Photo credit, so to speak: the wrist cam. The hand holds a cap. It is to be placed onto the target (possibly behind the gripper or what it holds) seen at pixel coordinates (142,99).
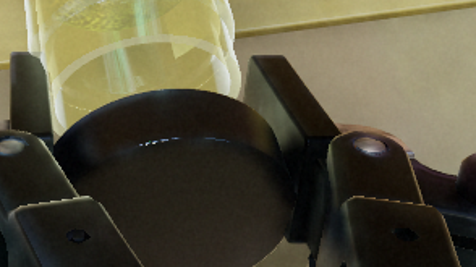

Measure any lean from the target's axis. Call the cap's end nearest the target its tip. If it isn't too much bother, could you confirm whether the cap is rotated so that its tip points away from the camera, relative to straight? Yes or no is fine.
Yes
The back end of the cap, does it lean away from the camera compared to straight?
No
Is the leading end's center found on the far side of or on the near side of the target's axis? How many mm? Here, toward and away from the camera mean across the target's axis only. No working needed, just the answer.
3 mm to the far side
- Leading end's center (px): (159, 175)
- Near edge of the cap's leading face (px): (142, 91)
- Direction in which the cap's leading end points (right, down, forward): [-0.06, -0.67, 0.74]
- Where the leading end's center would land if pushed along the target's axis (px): (145, 106)
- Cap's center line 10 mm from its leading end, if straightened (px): (169, 223)
